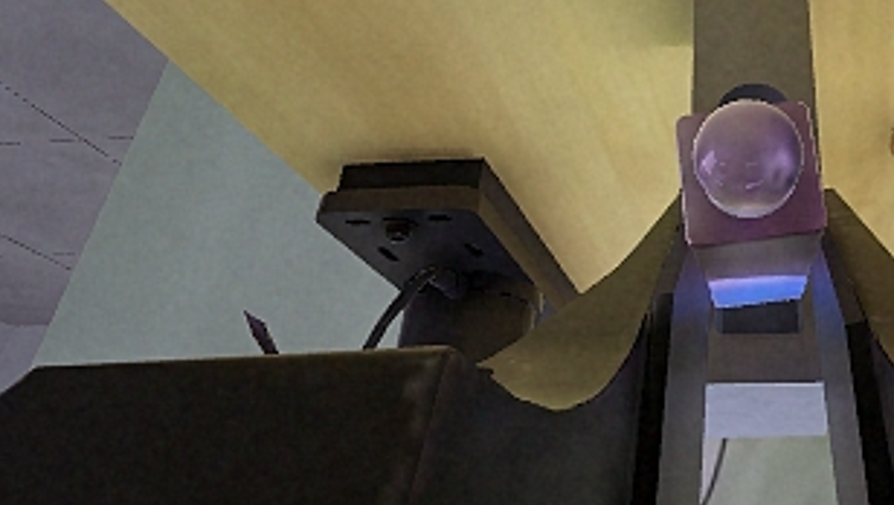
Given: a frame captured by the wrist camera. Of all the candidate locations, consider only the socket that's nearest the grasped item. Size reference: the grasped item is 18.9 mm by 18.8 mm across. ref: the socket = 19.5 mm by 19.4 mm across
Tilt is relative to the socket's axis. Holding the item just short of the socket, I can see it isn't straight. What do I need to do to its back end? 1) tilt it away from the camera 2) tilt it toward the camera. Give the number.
1
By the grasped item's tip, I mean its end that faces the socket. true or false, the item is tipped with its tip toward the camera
false
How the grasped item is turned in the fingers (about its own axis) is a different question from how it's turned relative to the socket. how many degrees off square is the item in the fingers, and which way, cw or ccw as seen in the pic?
6° ccw
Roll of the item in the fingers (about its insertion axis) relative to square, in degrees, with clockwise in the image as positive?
-6°
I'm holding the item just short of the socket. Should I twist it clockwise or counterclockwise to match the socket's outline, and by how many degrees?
Clockwise, 6 degrees.
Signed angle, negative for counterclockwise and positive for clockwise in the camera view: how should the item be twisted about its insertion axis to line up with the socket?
6°
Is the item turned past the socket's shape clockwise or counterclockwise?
counterclockwise
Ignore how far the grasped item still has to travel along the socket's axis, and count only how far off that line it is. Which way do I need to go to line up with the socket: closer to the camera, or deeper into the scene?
Closer to the camera.
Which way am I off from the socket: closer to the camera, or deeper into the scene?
Deeper into the scene.
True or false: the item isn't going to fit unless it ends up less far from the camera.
True
